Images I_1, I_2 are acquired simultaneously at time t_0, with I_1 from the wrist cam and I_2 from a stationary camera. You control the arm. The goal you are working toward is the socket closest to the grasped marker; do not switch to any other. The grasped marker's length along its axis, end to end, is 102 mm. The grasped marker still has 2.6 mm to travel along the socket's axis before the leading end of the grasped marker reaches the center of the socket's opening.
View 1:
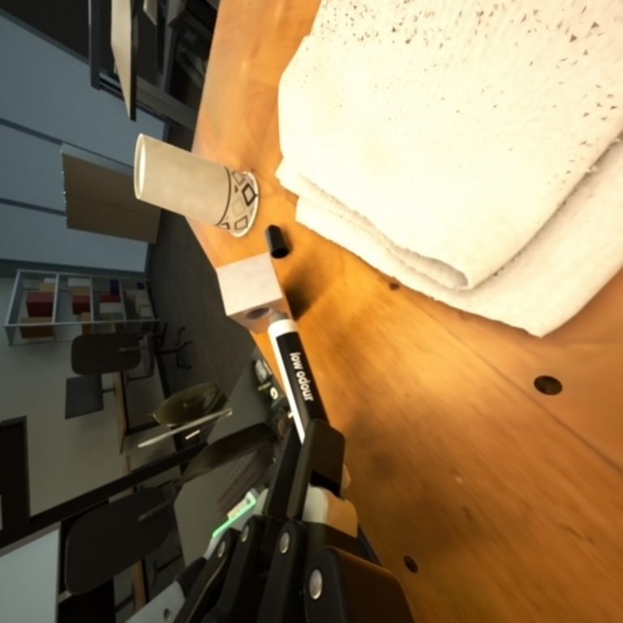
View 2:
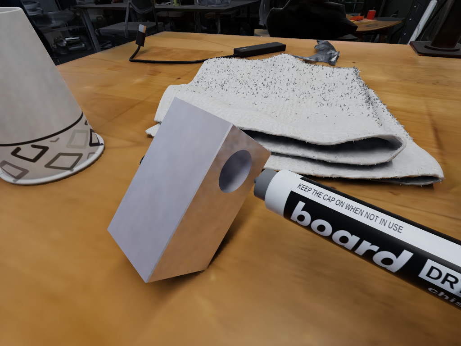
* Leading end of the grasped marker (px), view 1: [277, 311]
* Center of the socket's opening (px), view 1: [259, 313]
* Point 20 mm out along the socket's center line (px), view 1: [266, 341]
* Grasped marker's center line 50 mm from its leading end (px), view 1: [300, 384]
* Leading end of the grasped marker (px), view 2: [254, 179]
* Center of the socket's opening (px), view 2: [236, 172]
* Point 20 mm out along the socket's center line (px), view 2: [276, 197]
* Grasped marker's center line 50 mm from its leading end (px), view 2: [380, 237]
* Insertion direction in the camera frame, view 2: [-0.71, -0.45, 0.55]
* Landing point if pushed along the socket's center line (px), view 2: [250, 176]
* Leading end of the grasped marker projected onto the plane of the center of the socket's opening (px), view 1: [276, 307]
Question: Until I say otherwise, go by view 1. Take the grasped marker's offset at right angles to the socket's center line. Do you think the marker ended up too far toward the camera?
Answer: Yes
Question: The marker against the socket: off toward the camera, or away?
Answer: toward the camera
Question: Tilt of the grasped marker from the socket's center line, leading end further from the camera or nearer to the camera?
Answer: Further
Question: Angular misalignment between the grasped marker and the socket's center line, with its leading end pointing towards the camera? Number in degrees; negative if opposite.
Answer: -5.7
